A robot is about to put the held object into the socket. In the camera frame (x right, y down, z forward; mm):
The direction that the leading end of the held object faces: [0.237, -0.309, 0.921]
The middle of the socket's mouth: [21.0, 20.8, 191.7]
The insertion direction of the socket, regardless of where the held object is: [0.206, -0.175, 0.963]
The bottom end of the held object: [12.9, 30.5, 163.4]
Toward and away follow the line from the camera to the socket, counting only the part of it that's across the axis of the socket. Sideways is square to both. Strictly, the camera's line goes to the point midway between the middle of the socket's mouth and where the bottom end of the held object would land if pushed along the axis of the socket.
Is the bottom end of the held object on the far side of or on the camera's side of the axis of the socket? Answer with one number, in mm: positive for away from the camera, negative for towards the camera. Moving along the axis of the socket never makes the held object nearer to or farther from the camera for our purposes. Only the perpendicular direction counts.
4.9
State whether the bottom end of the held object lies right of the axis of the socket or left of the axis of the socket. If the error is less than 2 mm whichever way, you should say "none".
none
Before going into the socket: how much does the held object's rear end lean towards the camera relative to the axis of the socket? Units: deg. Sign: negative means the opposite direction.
-8
